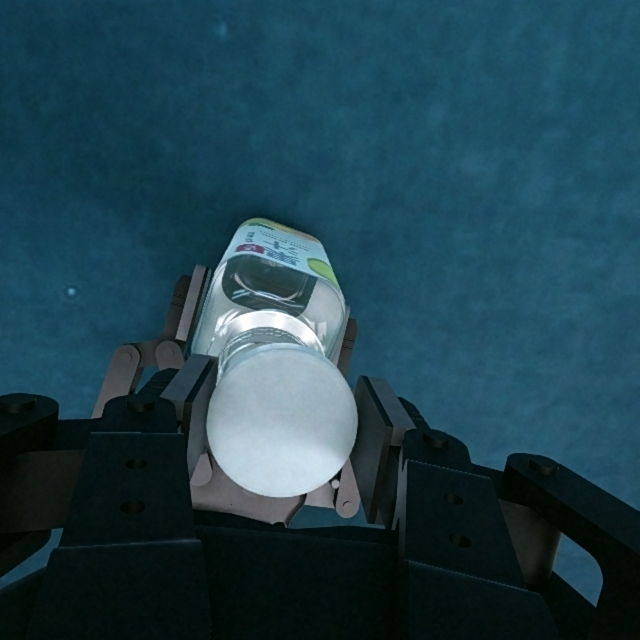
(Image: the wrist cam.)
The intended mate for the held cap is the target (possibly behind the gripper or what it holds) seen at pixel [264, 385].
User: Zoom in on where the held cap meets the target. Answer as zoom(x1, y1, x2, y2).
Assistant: zoom(130, 230, 450, 550)
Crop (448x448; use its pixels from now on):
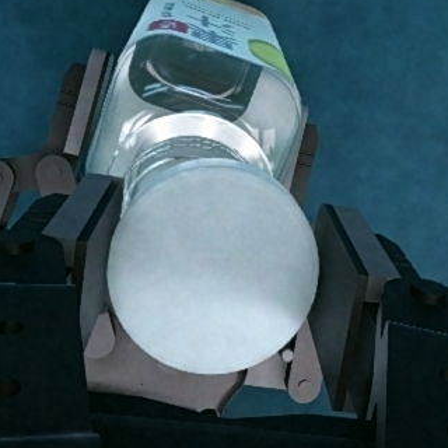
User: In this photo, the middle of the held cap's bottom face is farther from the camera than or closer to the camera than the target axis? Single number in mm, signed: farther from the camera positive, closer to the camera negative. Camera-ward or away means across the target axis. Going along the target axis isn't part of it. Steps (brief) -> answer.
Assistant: Leading end at (213, 256), target at (188, 217)
Gap along the axis ≈ 31.8 mm
Pushed straight on, it lands at (214, 189)
Its miss has a component of 28.4 px closer to the camera
Scale that way ≈ 3.78 px/mm
Offset = 28.4 / 3.78 = 7.5 mm
=> -7.5
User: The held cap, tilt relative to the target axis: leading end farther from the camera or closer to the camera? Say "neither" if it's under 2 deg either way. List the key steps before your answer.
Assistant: If it were straight, the held cap would be seen about 30° from end-on
It's seen about 14° from end-on
Its back end leans 30 - 14 = 16° closer to the camera, so its leading end points farther from the camera
=> Farther
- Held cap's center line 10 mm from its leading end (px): (214, 269)
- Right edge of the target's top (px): (255, 219)
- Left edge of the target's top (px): (120, 214)
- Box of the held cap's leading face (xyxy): [112, 157, 311, 353]
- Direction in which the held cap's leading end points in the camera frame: [-0.09, -0.05, 0.99]
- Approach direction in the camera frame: [-0.07, -0.33, 0.94]
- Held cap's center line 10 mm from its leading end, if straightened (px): (213, 284)
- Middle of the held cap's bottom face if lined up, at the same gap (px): (182, 288)
